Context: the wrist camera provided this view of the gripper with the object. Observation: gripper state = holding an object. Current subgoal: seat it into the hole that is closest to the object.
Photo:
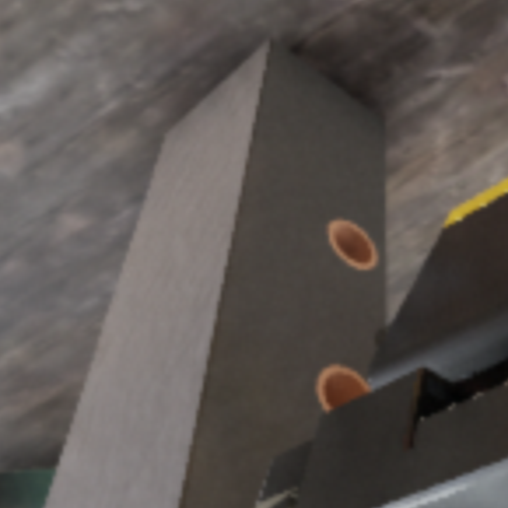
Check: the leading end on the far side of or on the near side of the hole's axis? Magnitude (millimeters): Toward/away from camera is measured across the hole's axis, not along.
5.4 mm to the near side

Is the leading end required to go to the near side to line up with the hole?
no

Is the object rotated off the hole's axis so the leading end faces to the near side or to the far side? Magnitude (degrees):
1° to the near side

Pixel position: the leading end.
[394, 350]

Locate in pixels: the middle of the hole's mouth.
[347, 397]

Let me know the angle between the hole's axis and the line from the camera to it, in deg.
51

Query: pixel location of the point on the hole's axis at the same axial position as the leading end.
[411, 352]

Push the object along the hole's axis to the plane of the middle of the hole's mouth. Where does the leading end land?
[329, 395]
